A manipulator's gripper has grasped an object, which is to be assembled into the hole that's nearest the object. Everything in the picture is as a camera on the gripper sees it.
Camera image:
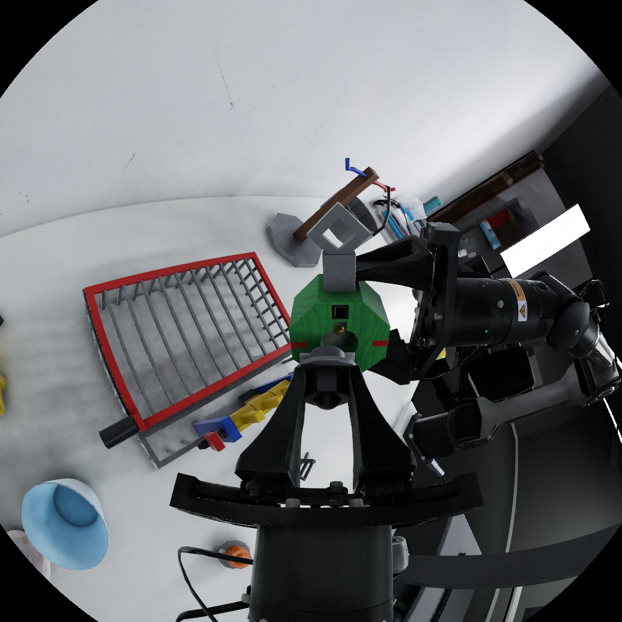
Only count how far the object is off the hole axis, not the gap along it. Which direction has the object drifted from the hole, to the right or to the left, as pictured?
It has drifted to the left.
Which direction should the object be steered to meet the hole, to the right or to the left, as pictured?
It should be steered to the right.
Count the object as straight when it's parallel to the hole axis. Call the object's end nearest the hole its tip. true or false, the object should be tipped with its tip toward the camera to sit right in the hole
false
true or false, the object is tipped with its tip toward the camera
true
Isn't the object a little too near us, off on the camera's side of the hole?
No
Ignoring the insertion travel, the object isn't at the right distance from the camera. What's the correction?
Bring it closer to the camera.
